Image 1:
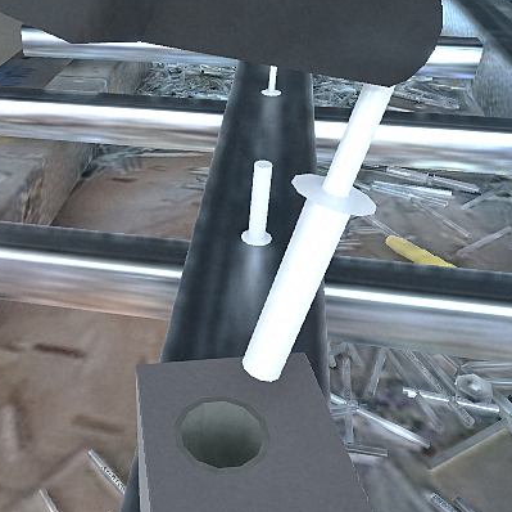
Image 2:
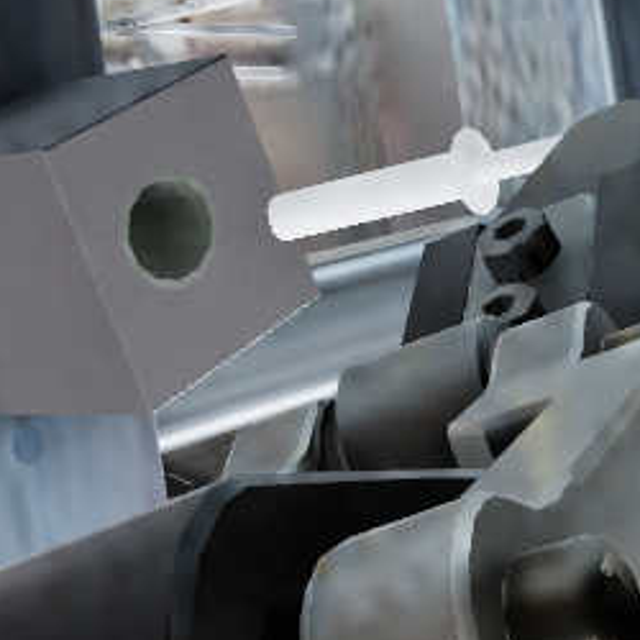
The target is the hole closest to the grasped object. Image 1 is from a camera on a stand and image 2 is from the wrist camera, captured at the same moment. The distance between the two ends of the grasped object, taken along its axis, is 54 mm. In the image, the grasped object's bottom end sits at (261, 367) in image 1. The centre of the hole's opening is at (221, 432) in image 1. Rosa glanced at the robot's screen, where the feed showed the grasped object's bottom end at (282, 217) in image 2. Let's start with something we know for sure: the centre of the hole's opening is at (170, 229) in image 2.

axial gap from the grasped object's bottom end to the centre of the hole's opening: 13.2 mm
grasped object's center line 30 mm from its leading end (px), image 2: (525, 157)
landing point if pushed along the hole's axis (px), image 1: (252, 439)
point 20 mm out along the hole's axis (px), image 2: (295, 218)
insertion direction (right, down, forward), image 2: [-0.79, 0.13, 0.59]
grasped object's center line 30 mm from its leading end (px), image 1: (355, 141)
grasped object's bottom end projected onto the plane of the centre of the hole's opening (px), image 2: (202, 224)

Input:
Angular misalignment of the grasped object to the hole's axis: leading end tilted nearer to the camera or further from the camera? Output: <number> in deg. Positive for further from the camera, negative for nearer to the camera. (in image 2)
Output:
-12.3

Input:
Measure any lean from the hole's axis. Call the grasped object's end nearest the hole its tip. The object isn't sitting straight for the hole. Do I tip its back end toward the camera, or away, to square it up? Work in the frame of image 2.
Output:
Toward

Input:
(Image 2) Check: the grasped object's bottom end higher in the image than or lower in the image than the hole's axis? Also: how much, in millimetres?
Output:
higher, 0.2 mm

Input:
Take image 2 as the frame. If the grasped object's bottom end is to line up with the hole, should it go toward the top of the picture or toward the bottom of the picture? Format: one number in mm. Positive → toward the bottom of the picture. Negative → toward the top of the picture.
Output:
0.2

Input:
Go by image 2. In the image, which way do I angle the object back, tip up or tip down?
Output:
Tip up
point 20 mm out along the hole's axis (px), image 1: (230, 319)

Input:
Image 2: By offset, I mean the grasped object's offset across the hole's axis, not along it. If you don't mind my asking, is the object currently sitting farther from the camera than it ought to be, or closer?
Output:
farther

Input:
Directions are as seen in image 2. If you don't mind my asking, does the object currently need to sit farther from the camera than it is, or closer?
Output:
closer
